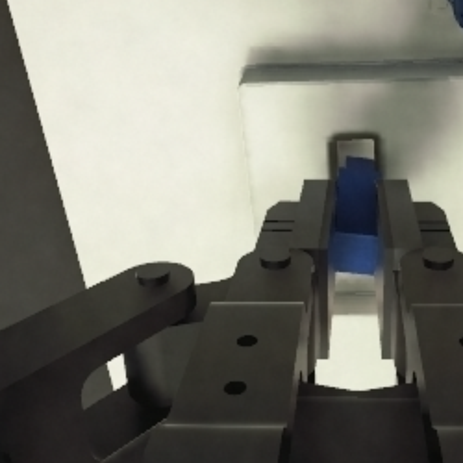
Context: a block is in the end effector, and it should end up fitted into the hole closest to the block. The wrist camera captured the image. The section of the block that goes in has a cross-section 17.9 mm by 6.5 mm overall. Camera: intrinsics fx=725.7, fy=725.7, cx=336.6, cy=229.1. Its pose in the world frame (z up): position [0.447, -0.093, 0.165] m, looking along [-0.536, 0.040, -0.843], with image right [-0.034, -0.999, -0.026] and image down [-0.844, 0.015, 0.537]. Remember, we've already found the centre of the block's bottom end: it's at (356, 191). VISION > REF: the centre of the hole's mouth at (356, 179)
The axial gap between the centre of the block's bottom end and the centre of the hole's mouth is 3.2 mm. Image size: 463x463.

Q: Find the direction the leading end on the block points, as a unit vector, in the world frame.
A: [-0.01, 0.00, -1.00]

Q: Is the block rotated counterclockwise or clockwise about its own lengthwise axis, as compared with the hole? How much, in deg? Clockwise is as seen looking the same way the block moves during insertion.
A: clockwise, 6°

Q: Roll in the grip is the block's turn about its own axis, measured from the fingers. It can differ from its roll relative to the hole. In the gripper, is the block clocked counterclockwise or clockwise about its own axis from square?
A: clockwise

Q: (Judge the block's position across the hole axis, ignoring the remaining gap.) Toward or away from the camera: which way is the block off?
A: Away from the camera

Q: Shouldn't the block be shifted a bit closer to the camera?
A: Yes

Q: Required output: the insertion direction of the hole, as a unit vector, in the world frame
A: [0.00, 0.00, -1.00]

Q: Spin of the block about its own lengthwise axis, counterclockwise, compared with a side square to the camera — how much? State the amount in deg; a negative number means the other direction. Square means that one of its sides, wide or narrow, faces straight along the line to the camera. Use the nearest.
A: -5
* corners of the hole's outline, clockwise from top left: (337, 141), (374, 140), (375, 214), (339, 215)
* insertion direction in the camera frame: [0.03, -0.54, 0.84]
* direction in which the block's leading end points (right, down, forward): [0.03, -0.53, 0.85]
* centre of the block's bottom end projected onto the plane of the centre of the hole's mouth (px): (356, 184)
